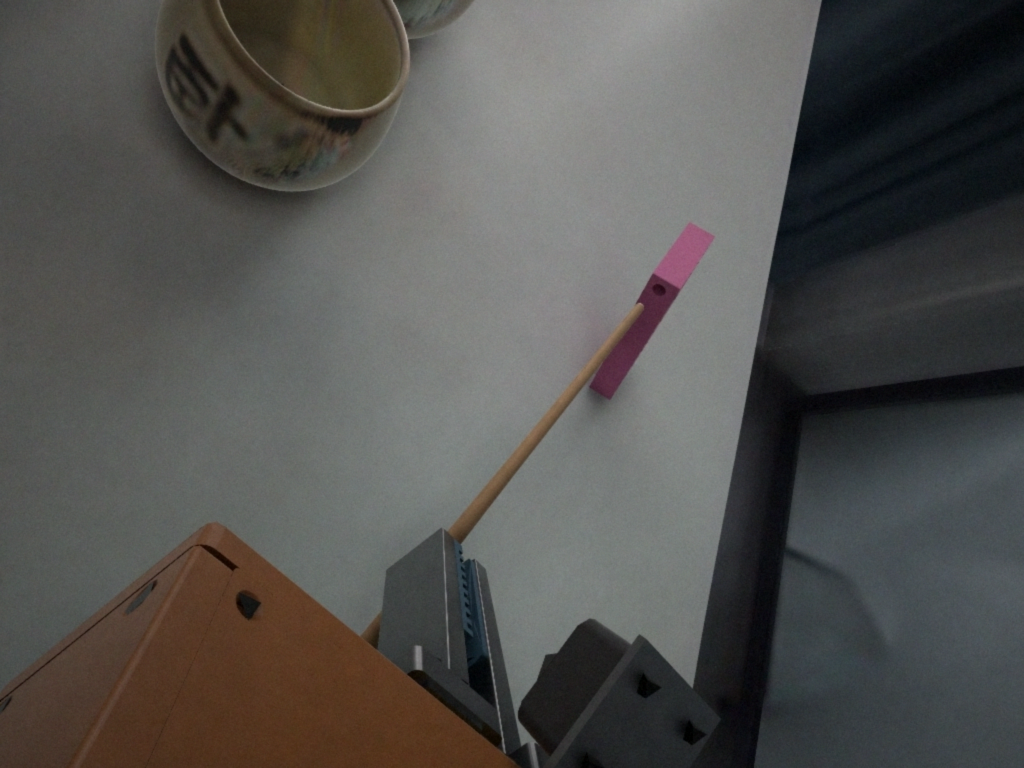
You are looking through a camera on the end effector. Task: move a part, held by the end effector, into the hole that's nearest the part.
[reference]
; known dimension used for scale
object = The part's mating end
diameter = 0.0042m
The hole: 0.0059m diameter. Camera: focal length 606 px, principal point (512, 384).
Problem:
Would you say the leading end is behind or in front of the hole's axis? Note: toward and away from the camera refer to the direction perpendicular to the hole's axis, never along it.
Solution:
in front

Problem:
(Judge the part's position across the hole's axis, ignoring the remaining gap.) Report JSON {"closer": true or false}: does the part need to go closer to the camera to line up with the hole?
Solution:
{"closer": false}

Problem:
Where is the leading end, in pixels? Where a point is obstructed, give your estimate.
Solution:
(641, 305)

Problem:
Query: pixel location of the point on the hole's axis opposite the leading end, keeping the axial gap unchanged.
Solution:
(643, 313)

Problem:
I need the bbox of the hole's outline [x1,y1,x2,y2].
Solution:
[652, 284, 665, 295]

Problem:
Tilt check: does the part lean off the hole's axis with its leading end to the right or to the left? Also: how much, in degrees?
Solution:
right, 3°

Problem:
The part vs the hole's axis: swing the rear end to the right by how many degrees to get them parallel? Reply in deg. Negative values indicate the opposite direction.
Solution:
3

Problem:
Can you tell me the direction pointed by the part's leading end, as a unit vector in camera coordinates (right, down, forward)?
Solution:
[0.61, -0.70, 0.37]

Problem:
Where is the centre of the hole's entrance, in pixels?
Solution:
(659, 290)

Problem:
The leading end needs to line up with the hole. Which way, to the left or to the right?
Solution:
right

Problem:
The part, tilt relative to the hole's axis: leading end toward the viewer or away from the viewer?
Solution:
toward

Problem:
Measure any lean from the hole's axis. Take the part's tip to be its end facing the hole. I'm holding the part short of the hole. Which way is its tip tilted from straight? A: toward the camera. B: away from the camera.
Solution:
A

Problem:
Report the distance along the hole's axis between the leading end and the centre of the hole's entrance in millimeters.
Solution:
16.8 mm
